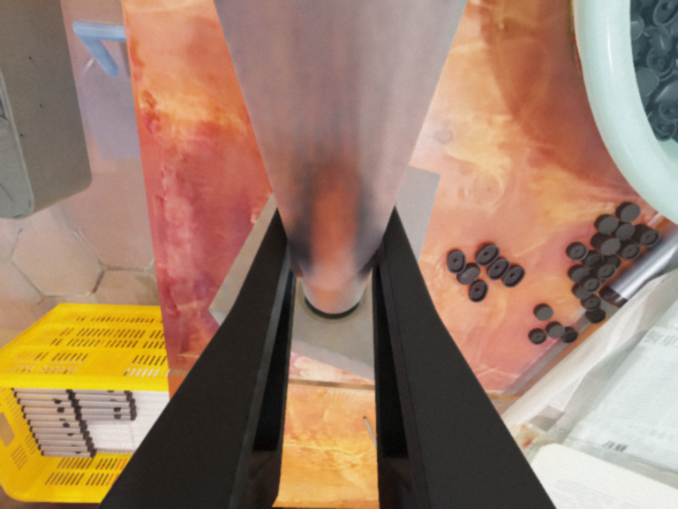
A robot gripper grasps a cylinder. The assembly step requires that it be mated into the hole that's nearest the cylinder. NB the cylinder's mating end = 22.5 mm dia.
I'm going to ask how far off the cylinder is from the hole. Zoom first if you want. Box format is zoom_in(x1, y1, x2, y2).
zoom_in(150, 90, 500, 440)
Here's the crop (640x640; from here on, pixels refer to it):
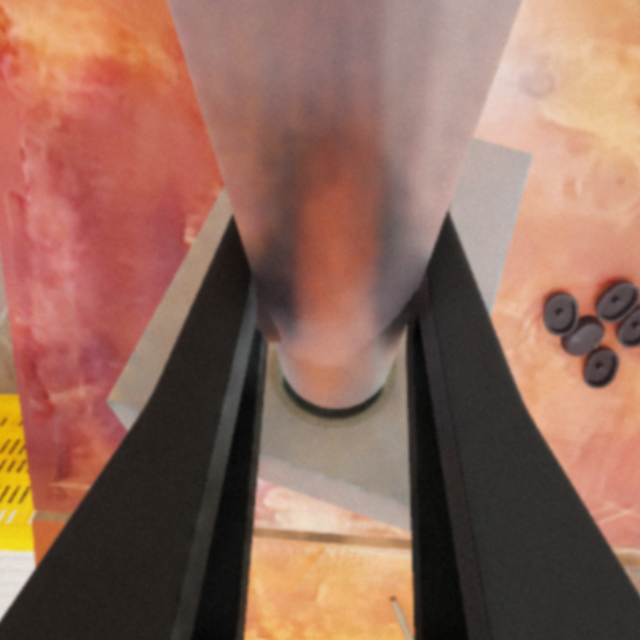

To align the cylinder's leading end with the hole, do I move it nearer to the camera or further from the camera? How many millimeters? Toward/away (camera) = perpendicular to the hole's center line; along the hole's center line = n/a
further, 8 mm

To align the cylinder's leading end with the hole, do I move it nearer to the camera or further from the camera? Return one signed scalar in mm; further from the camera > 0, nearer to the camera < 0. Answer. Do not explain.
8

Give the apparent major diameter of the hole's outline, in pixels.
108 px

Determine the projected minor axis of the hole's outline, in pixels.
99 px

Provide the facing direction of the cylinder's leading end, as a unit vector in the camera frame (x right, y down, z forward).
[-0.02, 0.32, 0.95]

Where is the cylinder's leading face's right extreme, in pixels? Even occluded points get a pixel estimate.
[392, 357]

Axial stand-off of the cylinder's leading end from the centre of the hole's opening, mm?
25 mm

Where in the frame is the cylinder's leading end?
[336, 352]

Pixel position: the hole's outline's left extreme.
[279, 363]

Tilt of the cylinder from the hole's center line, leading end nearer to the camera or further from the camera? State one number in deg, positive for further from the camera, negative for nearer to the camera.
10.7

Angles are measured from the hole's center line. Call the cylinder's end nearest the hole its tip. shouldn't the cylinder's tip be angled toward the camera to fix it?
yes

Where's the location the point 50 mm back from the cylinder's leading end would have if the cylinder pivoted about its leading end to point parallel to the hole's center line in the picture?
[349, 196]

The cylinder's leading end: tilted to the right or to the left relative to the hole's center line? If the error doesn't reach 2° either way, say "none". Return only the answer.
none

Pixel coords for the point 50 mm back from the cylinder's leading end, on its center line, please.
[338, 257]

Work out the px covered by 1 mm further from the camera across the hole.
3.9

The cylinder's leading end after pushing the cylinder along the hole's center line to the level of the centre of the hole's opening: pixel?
[332, 397]
